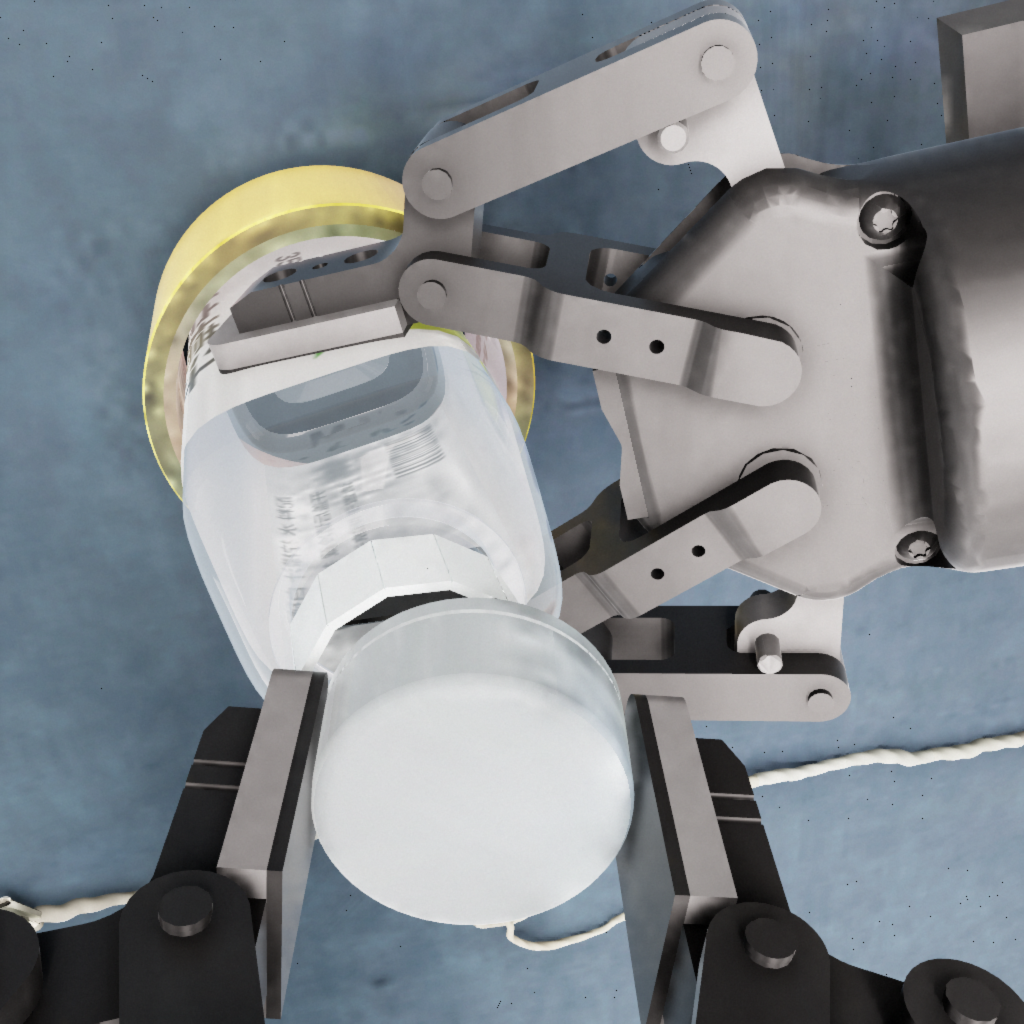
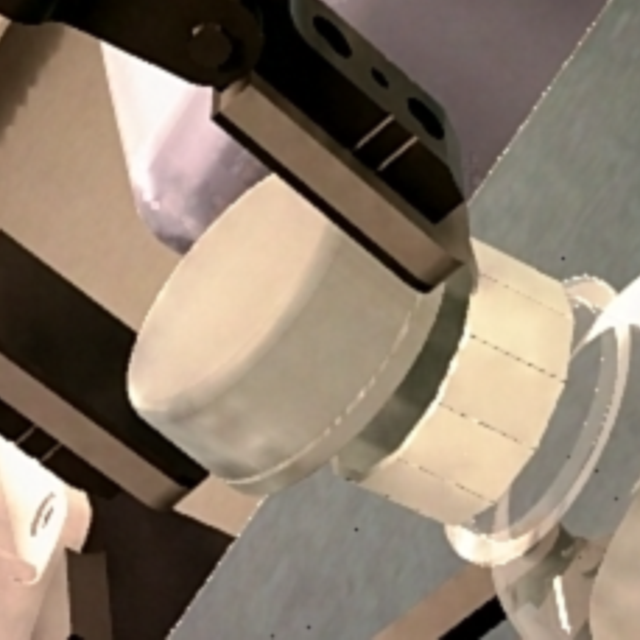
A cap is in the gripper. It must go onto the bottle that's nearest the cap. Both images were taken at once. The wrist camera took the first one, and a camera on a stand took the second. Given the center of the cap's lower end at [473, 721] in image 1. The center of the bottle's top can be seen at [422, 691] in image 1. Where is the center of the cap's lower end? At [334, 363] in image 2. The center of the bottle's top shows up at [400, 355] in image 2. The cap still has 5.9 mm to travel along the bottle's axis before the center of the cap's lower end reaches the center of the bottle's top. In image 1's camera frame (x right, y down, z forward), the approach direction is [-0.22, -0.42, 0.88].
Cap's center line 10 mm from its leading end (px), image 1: [473, 771]
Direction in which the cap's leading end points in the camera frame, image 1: [-0.03, -0.48, 0.88]
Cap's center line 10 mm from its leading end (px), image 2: [277, 317]
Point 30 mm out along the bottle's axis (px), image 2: [198, 256]
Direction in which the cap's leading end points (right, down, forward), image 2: [0.70, 0.61, 0.37]
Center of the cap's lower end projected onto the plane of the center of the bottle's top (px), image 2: [372, 381]
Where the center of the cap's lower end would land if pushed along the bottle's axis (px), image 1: [465, 697]
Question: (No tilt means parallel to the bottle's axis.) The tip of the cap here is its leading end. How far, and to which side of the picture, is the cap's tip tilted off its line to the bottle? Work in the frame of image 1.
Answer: 11.8° to the right
